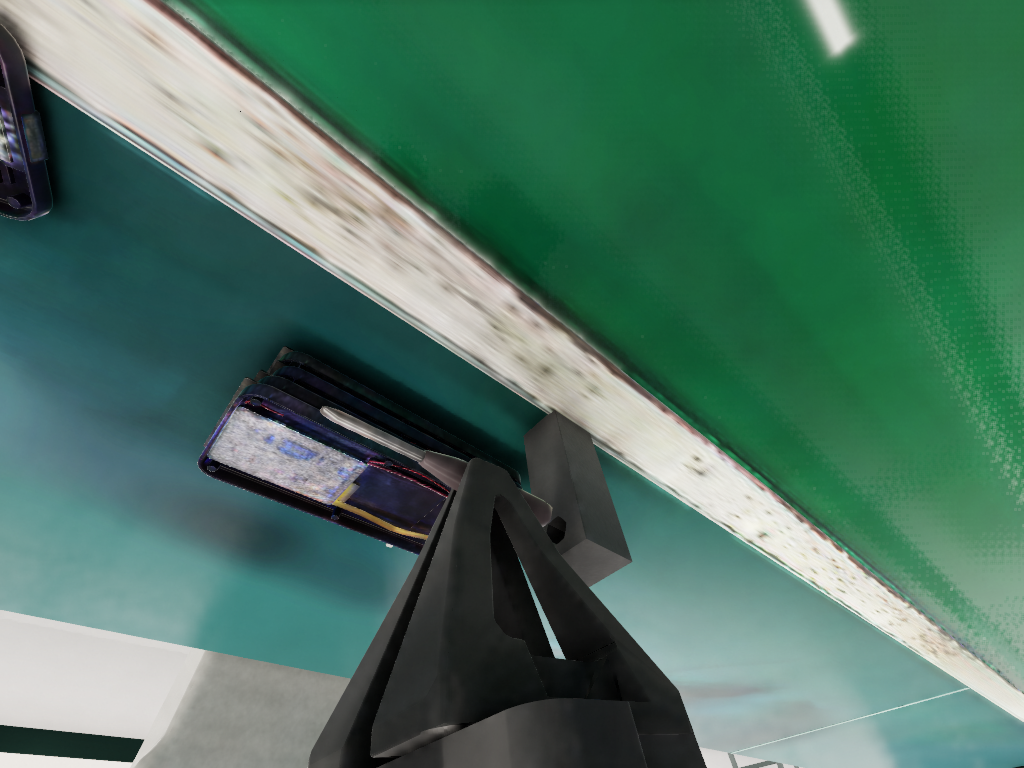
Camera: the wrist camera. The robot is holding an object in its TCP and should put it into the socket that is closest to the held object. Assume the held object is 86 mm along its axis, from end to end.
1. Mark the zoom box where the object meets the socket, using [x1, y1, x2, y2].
[500, 480, 600, 580]
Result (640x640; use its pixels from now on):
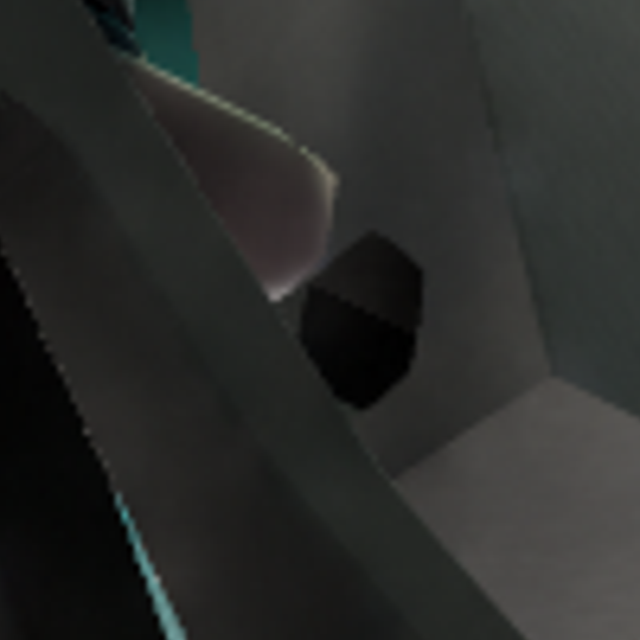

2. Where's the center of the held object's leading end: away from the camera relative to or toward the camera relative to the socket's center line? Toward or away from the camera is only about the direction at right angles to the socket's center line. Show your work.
Leading end at (294, 231), socket at (357, 325)
Gap along the axis ≈ 12.5 mm
Pushed straight in, it lands at (443, 305)
Its miss has a component of 72.1 px toward the camera
Scale that way ≈ 11.26 px/mm
Offset = 72.1 / 11.26 = 6.4 mm
Final answer: Toward

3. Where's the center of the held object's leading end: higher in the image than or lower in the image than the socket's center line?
Higher

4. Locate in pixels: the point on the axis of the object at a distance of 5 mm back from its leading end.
(230, 200)

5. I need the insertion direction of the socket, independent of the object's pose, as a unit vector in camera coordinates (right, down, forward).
[0.75, 0.50, 0.43]

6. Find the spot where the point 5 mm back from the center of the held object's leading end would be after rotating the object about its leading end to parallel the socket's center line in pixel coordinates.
(231, 199)

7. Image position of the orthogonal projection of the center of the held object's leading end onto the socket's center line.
(209, 254)
